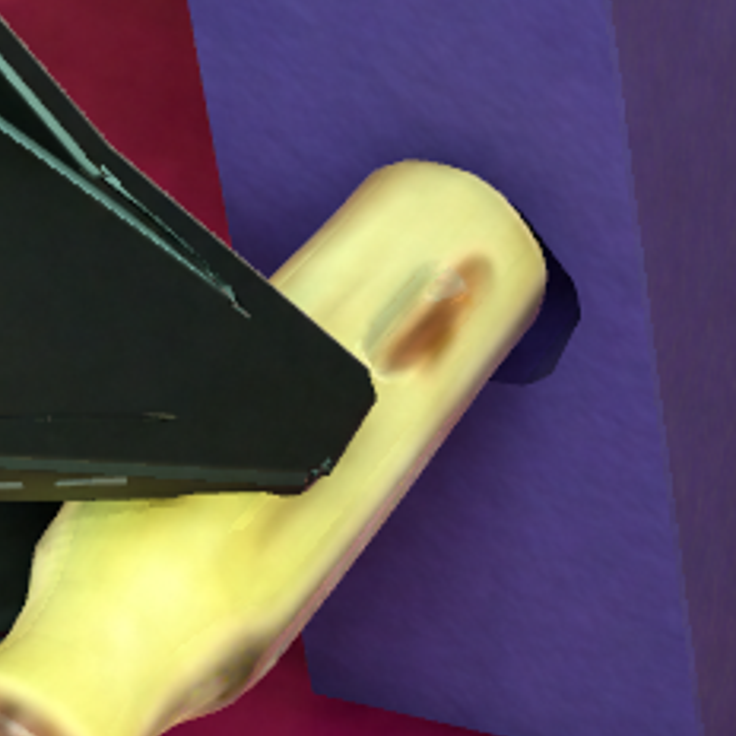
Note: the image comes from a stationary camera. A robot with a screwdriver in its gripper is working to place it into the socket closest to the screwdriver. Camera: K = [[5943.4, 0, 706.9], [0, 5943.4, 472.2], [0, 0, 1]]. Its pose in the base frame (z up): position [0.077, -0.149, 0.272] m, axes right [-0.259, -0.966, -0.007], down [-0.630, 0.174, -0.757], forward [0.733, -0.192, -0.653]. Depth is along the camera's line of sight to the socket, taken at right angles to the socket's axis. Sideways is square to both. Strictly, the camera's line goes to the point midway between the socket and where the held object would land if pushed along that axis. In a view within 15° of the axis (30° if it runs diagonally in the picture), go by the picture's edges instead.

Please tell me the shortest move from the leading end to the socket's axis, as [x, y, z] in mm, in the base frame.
[0.5, 0.6, -5.8]
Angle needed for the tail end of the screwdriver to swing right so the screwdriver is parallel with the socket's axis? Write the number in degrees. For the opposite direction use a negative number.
+2
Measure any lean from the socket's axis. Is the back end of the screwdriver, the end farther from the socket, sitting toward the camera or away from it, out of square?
Away from it
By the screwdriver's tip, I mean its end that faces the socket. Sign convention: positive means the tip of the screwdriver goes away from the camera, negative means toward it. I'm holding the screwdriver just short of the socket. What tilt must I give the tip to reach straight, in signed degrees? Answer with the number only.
5
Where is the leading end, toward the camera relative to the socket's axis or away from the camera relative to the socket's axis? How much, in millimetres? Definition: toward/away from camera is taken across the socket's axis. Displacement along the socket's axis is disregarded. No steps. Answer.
toward, 5 mm
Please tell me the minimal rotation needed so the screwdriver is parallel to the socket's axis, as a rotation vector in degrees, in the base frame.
[2, 3, 4]
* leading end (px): (460,239)
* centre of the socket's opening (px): (462,281)
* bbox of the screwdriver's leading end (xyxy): [367, 152, 554, 324]
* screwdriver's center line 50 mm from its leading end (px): (120,639)
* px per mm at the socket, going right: 12.5
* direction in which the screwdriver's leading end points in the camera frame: [0.48, -0.62, 0.62]
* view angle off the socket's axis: 46°
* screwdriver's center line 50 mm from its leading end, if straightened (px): (161,626)
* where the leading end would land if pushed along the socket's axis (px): (469,227)
